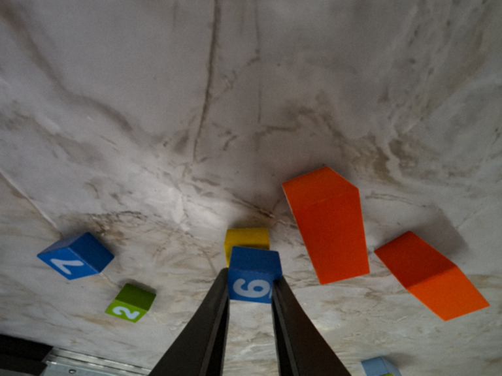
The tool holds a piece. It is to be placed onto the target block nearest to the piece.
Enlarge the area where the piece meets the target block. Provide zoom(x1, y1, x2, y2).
zoom(190, 190, 310, 310)
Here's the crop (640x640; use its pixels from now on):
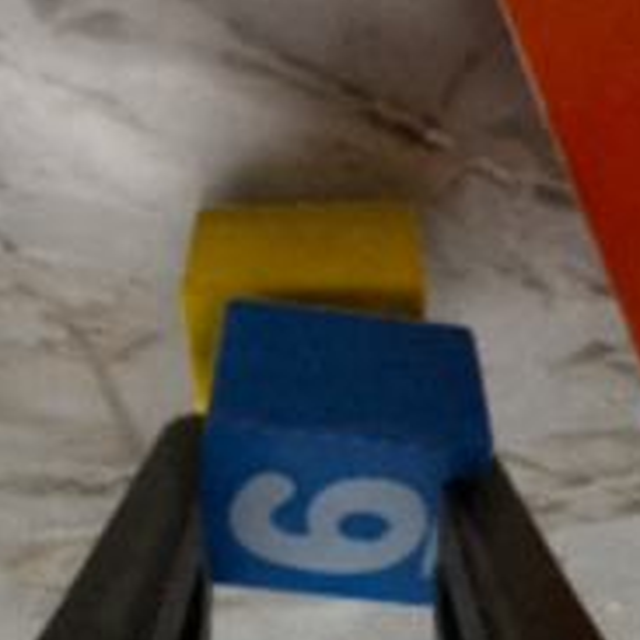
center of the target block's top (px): (306, 375)
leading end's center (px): (331, 391)
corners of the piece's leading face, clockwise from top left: (225, 290), (475, 321), (424, 480), (202, 454)
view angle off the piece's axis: 52°
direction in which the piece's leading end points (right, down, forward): [0.02, -0.43, 0.90]
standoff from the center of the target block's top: 3.4 mm
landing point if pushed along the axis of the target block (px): (331, 366)
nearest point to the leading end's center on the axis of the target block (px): (306, 400)
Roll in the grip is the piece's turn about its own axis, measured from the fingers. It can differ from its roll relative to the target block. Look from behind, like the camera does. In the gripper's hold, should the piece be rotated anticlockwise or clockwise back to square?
It should be rotated anticlockwise by 9 degrees.
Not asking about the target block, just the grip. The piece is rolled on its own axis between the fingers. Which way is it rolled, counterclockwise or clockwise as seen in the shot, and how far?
Clockwise, 9°
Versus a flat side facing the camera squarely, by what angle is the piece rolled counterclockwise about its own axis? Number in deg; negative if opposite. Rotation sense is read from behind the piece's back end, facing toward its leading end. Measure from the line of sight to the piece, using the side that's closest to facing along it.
-8
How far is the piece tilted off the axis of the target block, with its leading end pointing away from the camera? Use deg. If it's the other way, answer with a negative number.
1
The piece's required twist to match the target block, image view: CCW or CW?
CCW
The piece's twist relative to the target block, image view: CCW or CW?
CW
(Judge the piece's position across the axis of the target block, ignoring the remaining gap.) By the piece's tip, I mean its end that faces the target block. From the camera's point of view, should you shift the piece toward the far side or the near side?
The far side
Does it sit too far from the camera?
No.
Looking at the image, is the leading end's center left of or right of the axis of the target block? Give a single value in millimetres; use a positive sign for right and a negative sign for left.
3.0
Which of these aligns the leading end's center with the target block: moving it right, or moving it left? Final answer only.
left
